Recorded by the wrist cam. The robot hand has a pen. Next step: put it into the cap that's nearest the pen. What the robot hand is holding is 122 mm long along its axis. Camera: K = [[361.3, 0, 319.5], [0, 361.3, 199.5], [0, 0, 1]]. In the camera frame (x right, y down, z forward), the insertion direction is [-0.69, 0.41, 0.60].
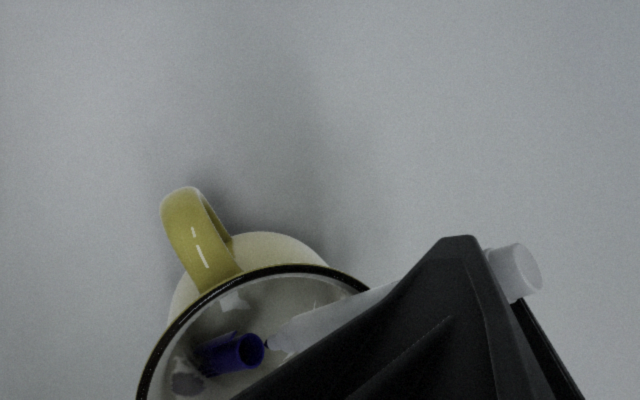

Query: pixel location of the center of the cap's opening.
[251, 350]
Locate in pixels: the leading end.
[265, 344]
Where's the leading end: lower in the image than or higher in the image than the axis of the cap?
higher
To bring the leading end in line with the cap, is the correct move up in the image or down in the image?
down
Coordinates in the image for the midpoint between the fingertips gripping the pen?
[476, 257]
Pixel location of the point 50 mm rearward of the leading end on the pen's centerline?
[335, 323]
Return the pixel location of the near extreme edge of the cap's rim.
[239, 353]
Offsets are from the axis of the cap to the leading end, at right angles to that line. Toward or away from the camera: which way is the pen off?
Away from the camera
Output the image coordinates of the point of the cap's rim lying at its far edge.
[262, 347]
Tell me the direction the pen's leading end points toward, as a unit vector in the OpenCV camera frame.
[-0.63, 0.42, 0.66]
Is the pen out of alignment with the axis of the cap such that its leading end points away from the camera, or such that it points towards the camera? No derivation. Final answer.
away
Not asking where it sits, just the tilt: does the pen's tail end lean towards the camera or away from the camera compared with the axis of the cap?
towards
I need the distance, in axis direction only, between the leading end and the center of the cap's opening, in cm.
0.6 cm
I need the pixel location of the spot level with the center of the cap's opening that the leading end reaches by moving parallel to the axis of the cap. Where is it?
[258, 346]
